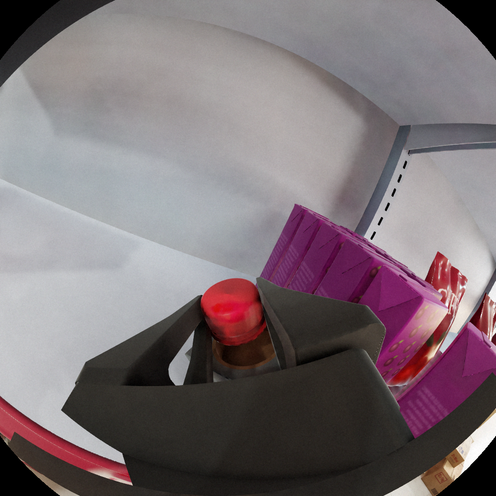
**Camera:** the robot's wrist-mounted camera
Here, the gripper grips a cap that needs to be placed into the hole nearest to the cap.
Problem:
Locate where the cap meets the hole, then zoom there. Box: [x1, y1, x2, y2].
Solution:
[180, 270, 320, 410]
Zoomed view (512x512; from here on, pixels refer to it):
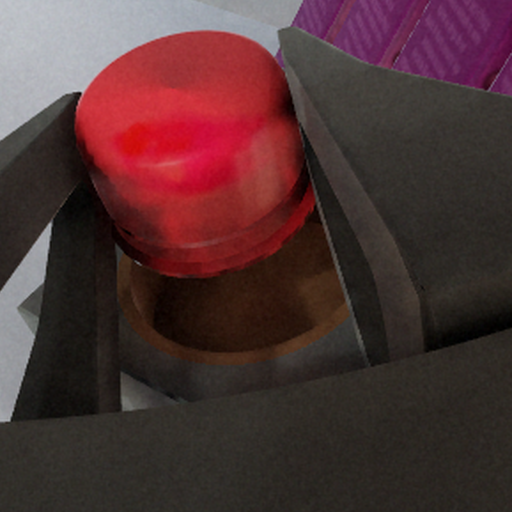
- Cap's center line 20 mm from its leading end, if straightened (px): (175, 88)
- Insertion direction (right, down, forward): [0.23, 0.90, 0.38]
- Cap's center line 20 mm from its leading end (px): (176, 94)
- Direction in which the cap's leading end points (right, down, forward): [0.22, 0.87, 0.44]
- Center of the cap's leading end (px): (212, 193)

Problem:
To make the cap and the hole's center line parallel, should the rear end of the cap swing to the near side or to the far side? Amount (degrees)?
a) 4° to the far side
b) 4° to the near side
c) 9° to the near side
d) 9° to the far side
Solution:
a

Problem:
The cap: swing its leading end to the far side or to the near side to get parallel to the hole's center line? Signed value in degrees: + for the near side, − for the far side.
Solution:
4
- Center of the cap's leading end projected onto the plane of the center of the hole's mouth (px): (233, 248)

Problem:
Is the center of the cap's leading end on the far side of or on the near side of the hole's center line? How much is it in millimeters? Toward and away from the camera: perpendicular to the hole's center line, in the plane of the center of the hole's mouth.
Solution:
Far side, 2.2 mm
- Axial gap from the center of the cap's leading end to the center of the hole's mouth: 12.6 mm
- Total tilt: 4°
